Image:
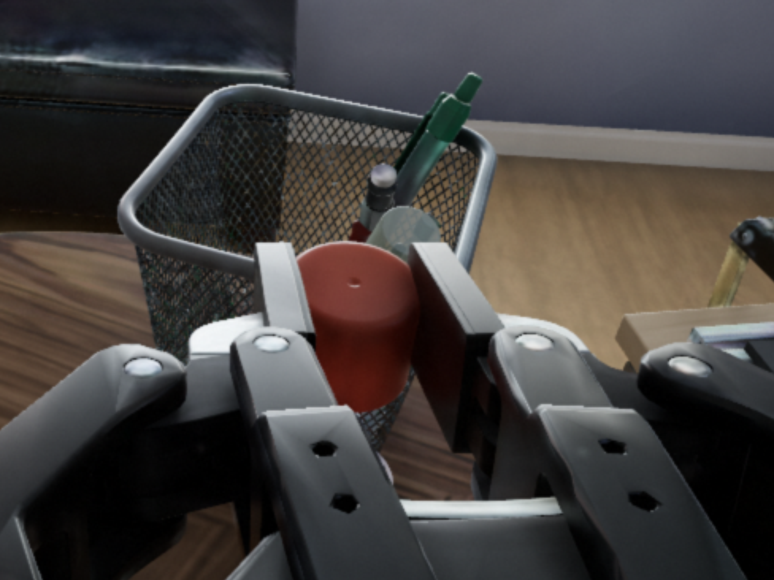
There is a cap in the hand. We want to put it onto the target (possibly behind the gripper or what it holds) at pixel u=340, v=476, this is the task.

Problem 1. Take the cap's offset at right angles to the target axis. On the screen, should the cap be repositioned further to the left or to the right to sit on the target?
It should be repositioned further to the right.

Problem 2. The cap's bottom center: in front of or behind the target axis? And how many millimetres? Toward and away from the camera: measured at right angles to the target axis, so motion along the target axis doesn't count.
0.4 mm behind

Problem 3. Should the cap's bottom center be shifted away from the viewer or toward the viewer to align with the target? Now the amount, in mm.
0.4 mm toward
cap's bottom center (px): [341, 362]
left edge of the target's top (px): [288, 463]
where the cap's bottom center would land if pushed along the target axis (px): [321, 470]
